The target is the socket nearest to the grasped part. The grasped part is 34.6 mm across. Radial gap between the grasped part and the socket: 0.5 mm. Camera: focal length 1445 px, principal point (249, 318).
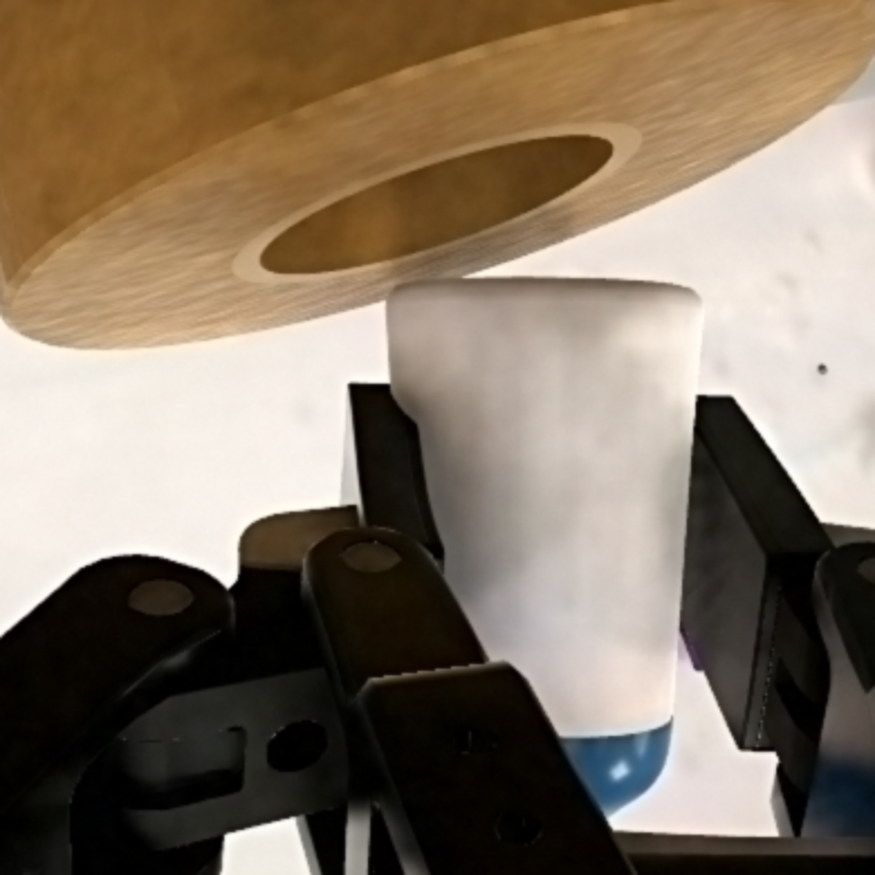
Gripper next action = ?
Tilt the grasped part's rear end 19.0 degrees to the right and 5.0 degrees nearer to the camera, pivoting on its leading end. Move the grasped part 0.8 cm to the left and 2.4 cm nearer to the camera. Then push it straight in.
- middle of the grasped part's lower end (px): (541, 286)
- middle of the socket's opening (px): (434, 210)
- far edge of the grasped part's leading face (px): (544, 294)
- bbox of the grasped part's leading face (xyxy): [388, 275, 701, 294]
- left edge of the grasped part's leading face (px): (387, 284)
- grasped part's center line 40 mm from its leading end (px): (535, 648)
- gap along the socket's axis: 0.7 cm
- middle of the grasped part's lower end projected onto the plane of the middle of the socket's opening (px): (522, 228)
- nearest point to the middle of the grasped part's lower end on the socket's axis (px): (456, 276)
